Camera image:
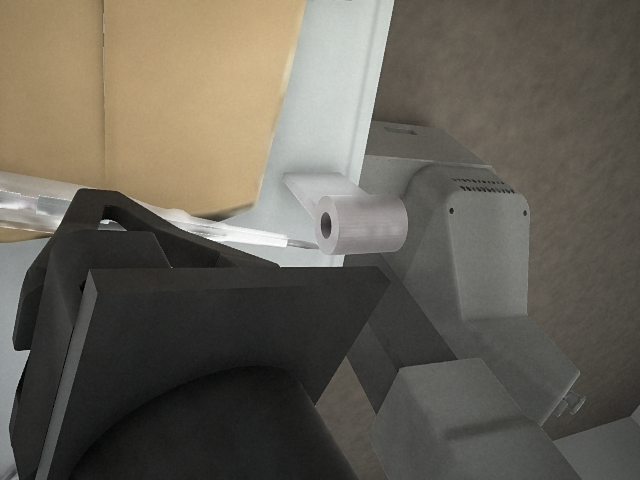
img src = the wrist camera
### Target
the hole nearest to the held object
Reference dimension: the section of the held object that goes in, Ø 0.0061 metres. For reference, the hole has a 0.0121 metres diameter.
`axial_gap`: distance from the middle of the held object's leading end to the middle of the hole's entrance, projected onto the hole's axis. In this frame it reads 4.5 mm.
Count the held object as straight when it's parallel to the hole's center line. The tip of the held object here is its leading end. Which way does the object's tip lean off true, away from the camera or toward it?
Away
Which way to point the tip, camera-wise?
Toward the camera.
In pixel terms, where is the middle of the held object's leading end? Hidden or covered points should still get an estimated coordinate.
(317, 246)
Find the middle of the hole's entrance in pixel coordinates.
(325, 225)
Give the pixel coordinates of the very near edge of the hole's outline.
(331, 224)
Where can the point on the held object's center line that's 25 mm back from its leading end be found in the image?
(266, 239)
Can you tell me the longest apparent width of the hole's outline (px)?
27
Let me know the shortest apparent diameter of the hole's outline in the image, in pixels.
11
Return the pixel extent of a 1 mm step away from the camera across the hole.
0.9
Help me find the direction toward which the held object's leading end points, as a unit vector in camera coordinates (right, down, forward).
[0.86, 0.13, 0.49]
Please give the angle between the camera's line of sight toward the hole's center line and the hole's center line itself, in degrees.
66
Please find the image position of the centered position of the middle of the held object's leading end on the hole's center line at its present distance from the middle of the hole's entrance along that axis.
(316, 225)
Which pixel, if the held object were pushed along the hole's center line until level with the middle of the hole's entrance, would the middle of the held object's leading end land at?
(326, 246)
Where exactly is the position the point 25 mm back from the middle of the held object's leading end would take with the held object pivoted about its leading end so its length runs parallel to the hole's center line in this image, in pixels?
(264, 249)
